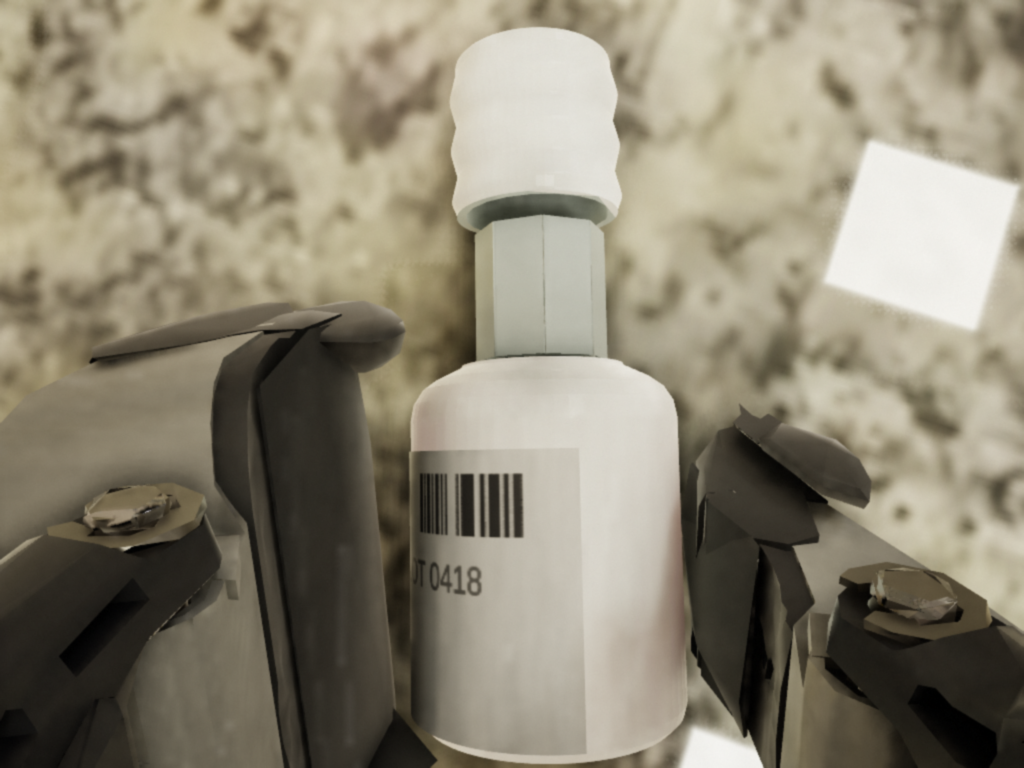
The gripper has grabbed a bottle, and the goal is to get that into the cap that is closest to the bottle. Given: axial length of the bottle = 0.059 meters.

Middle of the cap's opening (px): (537, 216)
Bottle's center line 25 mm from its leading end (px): (543, 433)
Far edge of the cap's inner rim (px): (538, 236)
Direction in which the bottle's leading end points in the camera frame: [-0.02, -1.00, 0.09]
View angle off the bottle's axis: 74°
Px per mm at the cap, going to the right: 8.1
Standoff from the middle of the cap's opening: 1.7 mm
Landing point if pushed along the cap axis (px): (538, 220)
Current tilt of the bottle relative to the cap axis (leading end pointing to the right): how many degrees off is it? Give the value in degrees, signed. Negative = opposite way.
1
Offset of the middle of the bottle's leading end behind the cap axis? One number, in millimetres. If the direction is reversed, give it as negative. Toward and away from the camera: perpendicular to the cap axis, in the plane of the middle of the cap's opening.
1.8
